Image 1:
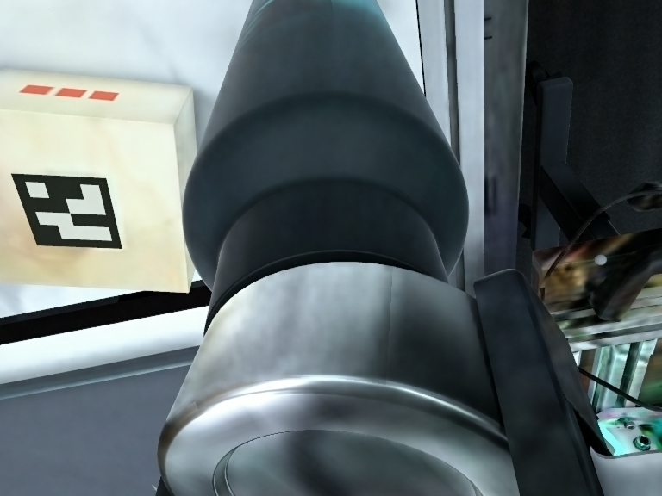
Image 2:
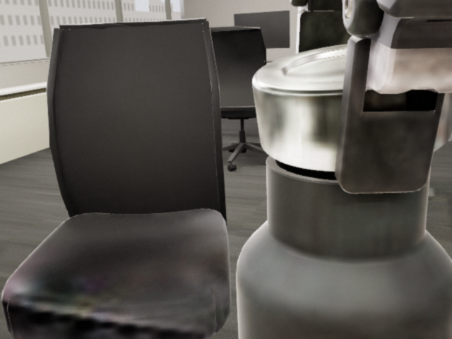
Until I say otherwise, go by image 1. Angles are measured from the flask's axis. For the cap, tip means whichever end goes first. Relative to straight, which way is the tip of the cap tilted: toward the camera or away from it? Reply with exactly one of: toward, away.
away
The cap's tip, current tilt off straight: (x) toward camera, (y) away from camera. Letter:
y
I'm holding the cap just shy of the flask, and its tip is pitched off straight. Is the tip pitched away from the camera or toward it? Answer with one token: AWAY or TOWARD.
AWAY
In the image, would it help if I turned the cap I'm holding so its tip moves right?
No
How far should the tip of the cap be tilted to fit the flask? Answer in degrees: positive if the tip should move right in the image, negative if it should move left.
-10°
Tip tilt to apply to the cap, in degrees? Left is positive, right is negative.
+10°
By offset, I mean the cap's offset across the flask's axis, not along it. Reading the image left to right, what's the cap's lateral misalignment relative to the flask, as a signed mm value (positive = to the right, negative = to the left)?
+4 mm
